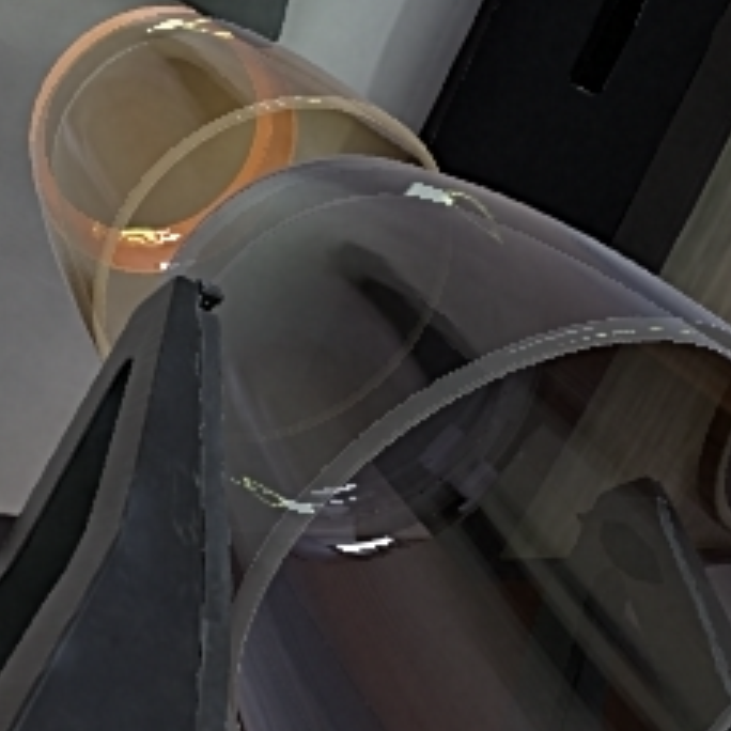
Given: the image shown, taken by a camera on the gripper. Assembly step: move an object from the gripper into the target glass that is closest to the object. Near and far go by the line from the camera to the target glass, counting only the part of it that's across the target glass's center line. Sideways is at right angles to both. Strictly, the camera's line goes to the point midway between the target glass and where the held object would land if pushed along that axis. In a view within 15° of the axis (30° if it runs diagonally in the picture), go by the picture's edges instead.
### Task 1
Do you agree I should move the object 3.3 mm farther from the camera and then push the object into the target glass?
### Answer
No. Tilt the object's back end 2° right and 13° farther from the camera, pivoting on its leading end. Then make that move, and guide it straight in.
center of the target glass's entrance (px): x=285, y=285
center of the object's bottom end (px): x=334, y=339
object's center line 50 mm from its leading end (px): x=455, y=500
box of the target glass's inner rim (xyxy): [105, 107, 444, 437]
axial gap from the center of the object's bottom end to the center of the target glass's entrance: 23.2 mm
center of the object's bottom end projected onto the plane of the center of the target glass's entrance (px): x=277, y=273
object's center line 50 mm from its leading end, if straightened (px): x=507, y=533
